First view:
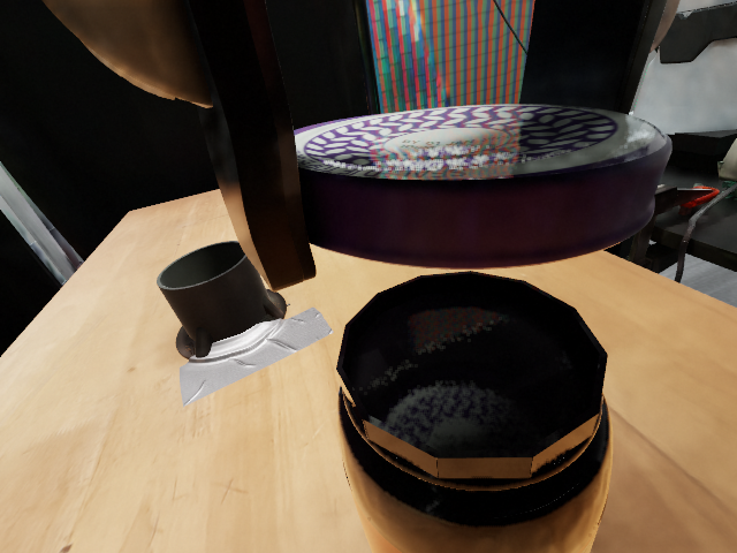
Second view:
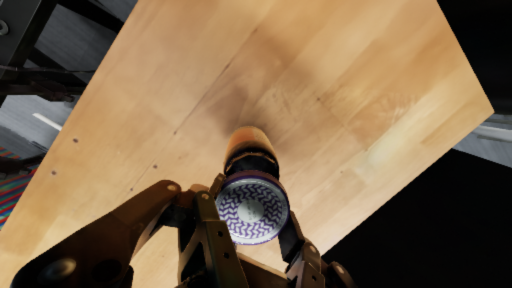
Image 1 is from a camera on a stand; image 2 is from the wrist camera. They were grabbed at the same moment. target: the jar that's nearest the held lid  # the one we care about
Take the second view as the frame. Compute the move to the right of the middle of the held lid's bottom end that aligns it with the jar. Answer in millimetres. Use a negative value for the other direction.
4
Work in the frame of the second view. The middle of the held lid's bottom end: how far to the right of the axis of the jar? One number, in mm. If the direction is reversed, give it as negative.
-4
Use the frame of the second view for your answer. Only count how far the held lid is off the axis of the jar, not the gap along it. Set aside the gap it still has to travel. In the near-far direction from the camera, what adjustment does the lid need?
Move it nearer the camera.
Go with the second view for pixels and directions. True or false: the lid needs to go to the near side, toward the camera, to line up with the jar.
True
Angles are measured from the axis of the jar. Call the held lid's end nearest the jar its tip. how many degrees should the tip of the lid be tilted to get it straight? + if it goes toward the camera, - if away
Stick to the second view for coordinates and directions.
+5°
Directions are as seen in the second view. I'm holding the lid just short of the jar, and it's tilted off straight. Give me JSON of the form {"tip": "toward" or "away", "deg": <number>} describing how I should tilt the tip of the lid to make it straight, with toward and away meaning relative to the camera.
{"tip": "toward", "deg": 5}
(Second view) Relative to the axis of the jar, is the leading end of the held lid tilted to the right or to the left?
Right
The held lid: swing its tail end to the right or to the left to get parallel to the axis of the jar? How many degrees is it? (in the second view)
3 deg right
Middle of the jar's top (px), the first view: (458, 337)
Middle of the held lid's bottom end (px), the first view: (442, 184)
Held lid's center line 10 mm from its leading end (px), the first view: (445, 130)
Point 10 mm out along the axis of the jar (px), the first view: (457, 304)
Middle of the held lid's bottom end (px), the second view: (250, 205)
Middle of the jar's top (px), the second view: (252, 180)
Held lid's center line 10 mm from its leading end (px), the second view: (250, 212)
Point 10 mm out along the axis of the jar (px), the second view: (253, 185)
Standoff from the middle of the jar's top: 36 mm
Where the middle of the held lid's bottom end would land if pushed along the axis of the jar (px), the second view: (249, 183)
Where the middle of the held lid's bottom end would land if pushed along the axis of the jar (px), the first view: (448, 323)
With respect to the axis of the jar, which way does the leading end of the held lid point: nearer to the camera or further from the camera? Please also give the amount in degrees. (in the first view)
1 deg nearer
